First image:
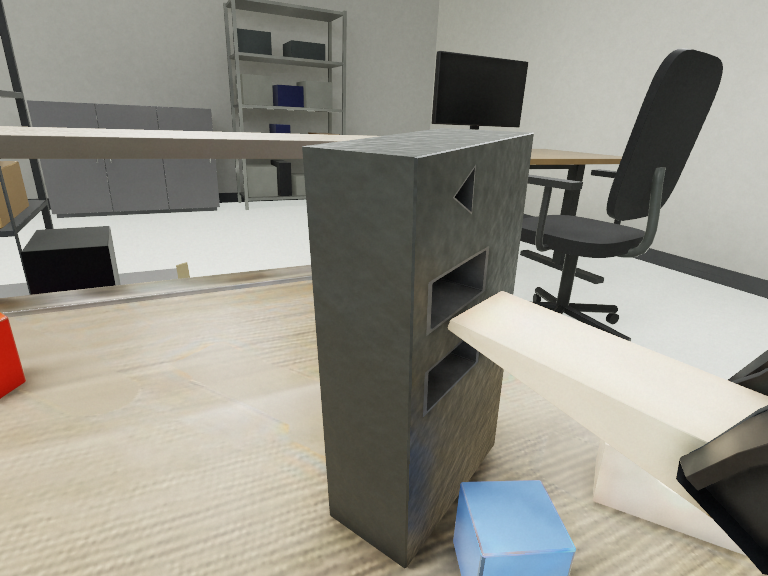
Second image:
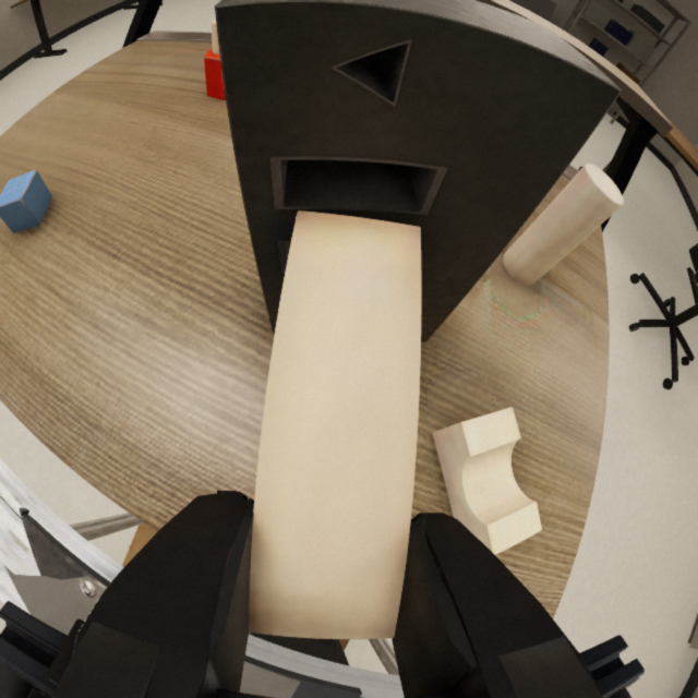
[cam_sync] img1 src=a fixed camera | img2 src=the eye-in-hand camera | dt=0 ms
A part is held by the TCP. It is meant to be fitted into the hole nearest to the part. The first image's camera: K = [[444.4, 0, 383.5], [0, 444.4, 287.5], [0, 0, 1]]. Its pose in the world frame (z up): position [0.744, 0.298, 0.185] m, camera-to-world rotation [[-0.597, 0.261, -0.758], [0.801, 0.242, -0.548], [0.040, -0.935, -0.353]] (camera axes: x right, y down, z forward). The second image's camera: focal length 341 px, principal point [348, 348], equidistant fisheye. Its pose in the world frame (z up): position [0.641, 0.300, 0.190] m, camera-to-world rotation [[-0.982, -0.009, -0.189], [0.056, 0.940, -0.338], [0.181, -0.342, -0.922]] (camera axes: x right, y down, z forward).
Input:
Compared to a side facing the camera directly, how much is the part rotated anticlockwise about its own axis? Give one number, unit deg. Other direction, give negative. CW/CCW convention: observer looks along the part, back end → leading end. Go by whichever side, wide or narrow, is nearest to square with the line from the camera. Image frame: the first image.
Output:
32
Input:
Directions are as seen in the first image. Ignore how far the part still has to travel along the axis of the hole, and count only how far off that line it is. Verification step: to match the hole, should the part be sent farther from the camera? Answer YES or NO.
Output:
NO
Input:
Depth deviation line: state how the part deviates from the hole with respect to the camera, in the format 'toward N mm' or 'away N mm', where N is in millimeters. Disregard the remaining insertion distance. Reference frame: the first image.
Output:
away 3.4 mm
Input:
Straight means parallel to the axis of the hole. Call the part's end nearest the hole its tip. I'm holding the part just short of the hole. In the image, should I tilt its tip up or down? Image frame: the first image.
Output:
Down
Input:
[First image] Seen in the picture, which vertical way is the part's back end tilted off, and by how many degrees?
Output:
Down, 11°
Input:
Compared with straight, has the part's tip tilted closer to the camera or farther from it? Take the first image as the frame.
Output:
Farther from the camera.
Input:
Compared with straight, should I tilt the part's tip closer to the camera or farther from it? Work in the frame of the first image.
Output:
Closer to the camera.
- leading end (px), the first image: [475, 307]
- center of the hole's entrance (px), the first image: [460, 287]
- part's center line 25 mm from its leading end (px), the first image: [549, 347]
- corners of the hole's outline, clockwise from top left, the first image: [432, 282], [486, 249], [482, 290], [430, 330]
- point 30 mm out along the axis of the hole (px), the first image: [559, 313]
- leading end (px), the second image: [359, 218]
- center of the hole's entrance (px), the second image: [357, 185]
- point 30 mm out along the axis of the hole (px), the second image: [369, 299]
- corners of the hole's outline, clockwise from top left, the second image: [280, 159], [438, 169], [420, 211], [283, 206]
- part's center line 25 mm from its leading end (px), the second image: [349, 320]
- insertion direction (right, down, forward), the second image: [-0.06, -0.94, 0.34]
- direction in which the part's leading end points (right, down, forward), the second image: [0.09, -0.97, 0.21]
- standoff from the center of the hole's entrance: 5.1 mm
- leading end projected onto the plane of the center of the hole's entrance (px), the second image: [357, 203]
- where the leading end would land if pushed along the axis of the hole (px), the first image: [460, 303]
